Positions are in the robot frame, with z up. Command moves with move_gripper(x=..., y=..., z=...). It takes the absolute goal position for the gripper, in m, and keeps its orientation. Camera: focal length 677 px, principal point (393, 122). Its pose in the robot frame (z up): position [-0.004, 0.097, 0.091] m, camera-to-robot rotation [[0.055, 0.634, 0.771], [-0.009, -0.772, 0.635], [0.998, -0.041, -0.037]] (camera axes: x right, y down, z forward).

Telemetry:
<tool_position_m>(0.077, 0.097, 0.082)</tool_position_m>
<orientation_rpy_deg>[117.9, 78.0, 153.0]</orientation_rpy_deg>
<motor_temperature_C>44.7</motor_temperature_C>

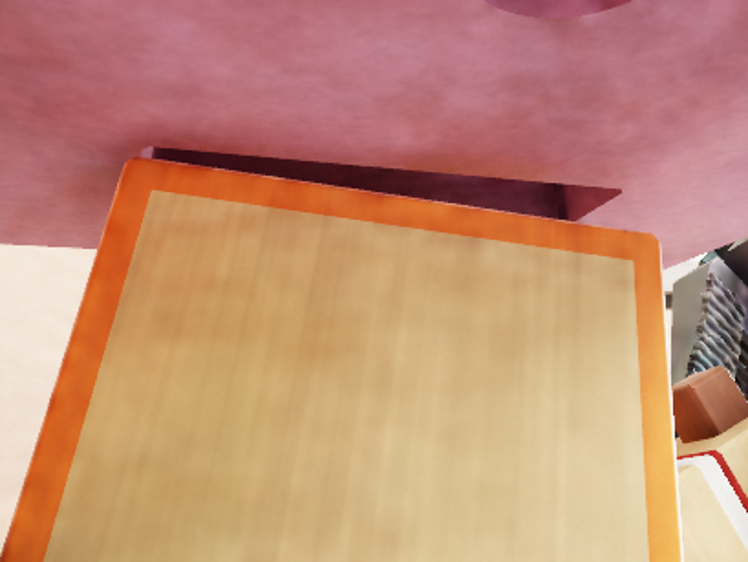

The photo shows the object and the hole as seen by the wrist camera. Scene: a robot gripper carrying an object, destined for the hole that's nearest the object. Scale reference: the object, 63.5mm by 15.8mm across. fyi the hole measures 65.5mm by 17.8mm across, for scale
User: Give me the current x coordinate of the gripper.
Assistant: 0.077 m
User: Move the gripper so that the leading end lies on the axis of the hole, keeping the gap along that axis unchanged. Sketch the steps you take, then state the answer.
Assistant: Now at (0.077, 0.097, 0.082)
Move by (0.008, 0.002, -0.001)
x: 0.077 + 0.008 = 0.085
y: 0.097 + 0.002 = 0.099
z: 0.082 - 0.001 = 0.081
Answer: move_gripper(x=0.085, y=0.099, z=0.081)
